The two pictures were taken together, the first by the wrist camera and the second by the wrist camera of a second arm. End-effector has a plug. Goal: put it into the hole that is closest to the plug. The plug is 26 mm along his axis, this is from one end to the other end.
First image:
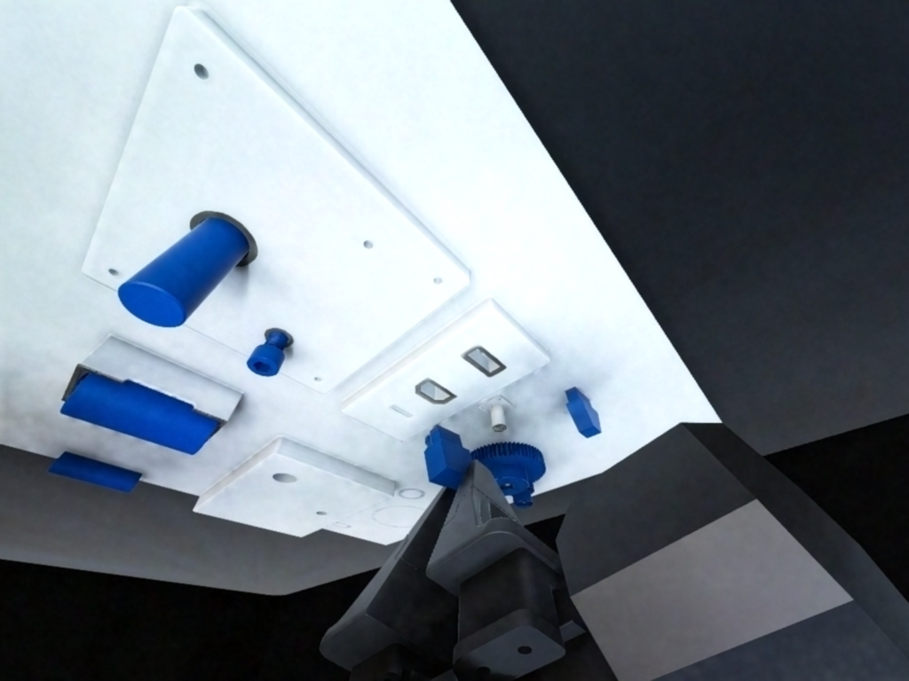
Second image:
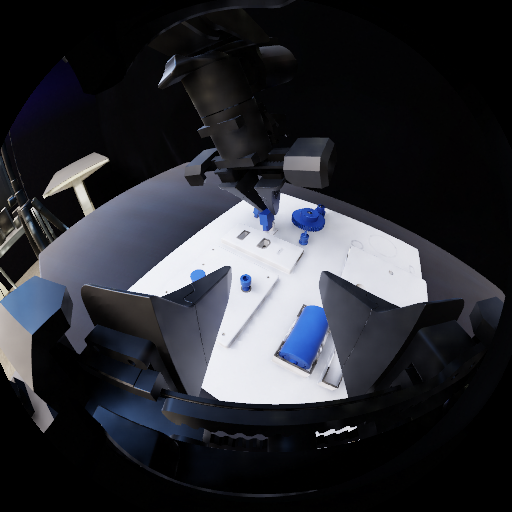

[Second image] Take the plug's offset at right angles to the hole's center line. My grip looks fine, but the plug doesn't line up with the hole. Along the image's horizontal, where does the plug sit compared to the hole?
To the right of it.

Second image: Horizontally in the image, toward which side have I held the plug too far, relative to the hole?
The right.

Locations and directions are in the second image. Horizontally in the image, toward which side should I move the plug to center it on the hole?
The left.

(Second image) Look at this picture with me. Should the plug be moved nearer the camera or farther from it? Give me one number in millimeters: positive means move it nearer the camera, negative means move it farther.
+7.5 mm

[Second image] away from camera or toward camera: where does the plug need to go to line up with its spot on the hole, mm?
toward camera, 7.5 mm

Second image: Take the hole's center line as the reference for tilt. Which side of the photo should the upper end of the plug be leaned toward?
The right.

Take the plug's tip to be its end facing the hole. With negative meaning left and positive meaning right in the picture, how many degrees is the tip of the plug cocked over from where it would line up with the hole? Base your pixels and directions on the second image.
10°

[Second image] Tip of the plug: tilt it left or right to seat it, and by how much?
Left by 10°

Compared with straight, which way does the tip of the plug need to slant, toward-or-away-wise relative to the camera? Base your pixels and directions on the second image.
Away from the camera
